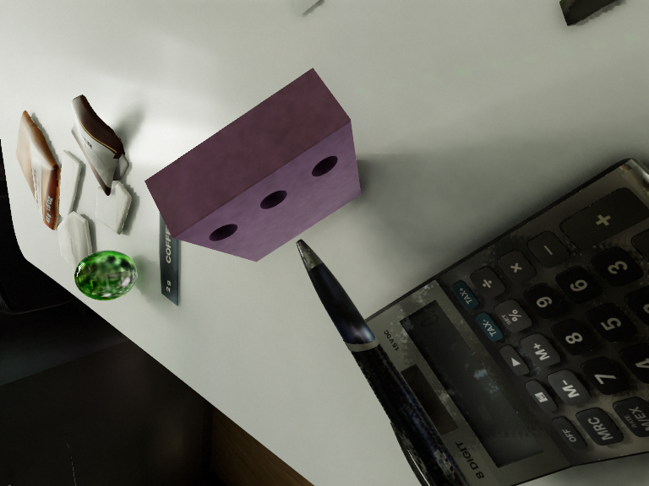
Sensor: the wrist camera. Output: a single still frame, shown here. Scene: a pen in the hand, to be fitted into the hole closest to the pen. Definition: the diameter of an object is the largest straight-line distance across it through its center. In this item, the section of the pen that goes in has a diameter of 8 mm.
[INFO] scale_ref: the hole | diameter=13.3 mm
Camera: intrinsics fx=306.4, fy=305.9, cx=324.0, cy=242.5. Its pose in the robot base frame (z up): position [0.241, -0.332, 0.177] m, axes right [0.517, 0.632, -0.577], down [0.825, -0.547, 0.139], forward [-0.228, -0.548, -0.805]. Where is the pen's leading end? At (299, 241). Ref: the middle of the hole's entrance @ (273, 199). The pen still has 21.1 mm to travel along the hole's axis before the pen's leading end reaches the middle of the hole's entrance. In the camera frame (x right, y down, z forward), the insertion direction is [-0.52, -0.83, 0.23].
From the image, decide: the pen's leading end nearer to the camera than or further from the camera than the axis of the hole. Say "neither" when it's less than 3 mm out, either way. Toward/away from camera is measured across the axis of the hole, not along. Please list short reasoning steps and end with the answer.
Leading end at (299, 241), hole at (273, 199)
Gap along the axis ≈ 21.1 mm
Pushed straight in, it lands at (276, 203)
Its miss has a component of 4.4 px further from the camera
Scale that way ≈ 0.93 px/mm
Offset = 4.4 / 0.93 = 4.7 mm
Final answer: further

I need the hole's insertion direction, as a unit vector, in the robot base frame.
[-1.00, 0.00, 0.00]

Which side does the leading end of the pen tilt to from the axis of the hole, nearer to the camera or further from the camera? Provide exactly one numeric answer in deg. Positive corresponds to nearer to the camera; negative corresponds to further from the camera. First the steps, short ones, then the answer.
If it were straight, the pen would be seen about 74° from end-on
It's seen about 73° from end-on
Its tail end leans 74 - 73 = 1° nearer to the camera, so its leading end points further from the camera
Final answer: -1

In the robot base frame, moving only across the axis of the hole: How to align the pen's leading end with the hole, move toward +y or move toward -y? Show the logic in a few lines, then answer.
Move to the right ≈ -0.1 mm, along [0.00, 0.78, -0.62]
Move further from the camera ≈ -4.7 mm, along [0.00, -0.62, -0.78]
y: -0.1 × 0.78 + -4.7 × -0.62 = 2.8 mm
Final answer: +y

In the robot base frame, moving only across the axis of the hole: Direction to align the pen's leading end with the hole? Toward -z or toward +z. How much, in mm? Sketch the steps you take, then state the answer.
Move to the right ≈ -0.1 mm, along [0.00, 0.78, -0.62]
Move further from the camera ≈ -4.7 mm, along [0.00, -0.62, -0.78]
z: -0.1 × -0.62 + -4.7 × -0.78 = 3.7 mm
Final answer: +z, 3.7 mm

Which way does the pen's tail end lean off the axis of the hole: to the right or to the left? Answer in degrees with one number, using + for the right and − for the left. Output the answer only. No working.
1

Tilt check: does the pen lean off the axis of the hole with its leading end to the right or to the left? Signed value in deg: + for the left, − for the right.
1

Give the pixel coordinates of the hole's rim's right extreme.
(286, 192)

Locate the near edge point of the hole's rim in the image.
(270, 194)

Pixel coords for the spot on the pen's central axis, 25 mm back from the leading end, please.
(328, 289)

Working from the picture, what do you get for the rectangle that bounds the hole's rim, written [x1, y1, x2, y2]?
[260, 190, 286, 209]

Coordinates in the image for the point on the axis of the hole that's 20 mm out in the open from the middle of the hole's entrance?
(296, 236)

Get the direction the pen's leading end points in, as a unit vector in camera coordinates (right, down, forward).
[-0.52, -0.82, 0.25]

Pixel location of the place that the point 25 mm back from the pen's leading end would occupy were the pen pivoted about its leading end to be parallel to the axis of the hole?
(328, 289)
